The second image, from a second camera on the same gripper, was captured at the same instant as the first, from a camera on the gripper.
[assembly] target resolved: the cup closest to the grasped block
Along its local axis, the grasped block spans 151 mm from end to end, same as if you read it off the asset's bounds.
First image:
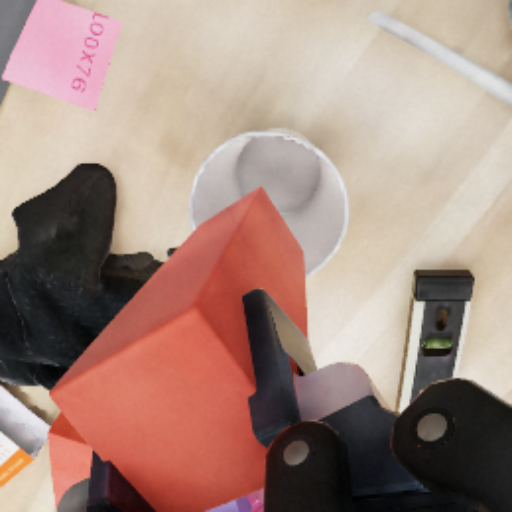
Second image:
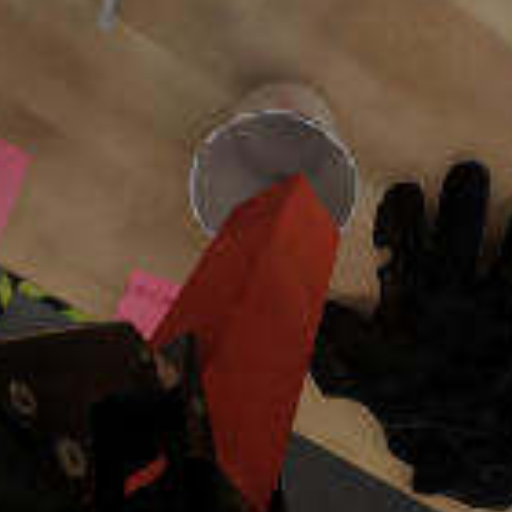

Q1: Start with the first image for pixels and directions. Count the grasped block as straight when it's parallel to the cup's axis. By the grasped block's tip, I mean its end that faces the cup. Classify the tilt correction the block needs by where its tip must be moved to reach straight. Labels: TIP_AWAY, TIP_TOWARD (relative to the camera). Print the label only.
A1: TIP_TOWARD
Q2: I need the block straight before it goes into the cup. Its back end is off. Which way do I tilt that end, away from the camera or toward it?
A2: Away from the camera.
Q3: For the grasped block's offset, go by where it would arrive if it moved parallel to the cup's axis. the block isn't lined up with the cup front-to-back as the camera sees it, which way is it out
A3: back, away from the camera
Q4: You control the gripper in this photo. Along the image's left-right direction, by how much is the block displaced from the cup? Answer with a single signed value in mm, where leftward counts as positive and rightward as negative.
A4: +3.6 mm
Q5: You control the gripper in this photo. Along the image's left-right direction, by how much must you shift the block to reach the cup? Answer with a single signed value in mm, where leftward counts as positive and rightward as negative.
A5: -3.6 mm
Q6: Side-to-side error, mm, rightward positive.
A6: -3.6 mm
